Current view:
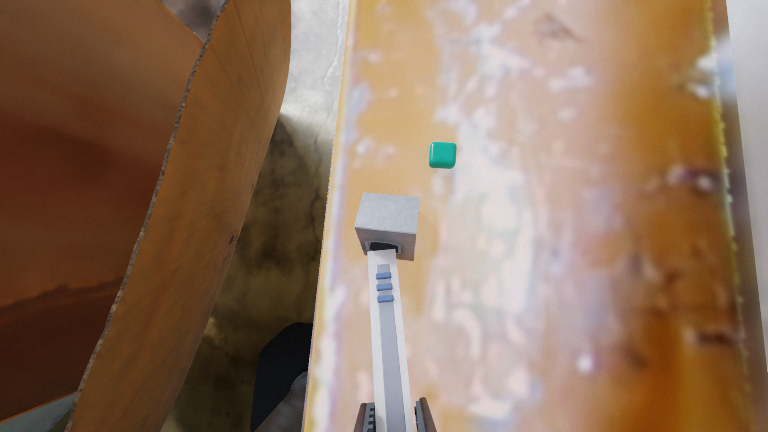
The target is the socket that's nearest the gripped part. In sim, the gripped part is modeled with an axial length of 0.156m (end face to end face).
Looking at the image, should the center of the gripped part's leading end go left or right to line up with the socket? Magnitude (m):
0.000 m
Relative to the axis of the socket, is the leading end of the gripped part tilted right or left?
Left
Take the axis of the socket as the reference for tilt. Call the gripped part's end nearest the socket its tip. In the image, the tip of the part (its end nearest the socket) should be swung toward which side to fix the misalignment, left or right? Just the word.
right
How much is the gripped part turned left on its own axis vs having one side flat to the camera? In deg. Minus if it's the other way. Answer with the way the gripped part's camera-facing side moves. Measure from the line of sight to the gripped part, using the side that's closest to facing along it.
+2
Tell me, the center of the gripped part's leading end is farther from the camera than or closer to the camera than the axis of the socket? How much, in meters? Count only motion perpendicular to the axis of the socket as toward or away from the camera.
Farther, 0.002 m
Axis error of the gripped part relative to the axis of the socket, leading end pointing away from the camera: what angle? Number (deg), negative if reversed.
+2
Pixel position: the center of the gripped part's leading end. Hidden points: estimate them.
(381, 253)
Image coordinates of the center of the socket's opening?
(383, 247)
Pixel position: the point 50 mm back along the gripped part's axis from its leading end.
(388, 333)
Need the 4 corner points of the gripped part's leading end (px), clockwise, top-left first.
(367, 251), (395, 248), (395, 254), (369, 257)
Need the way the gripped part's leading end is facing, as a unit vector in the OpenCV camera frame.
[-0.08, -0.84, 0.54]
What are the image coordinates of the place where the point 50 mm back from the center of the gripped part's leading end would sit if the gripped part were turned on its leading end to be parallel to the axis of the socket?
(368, 332)
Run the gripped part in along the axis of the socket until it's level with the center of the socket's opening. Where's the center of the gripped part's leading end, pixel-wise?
(382, 248)
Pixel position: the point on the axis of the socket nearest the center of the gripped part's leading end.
(382, 252)
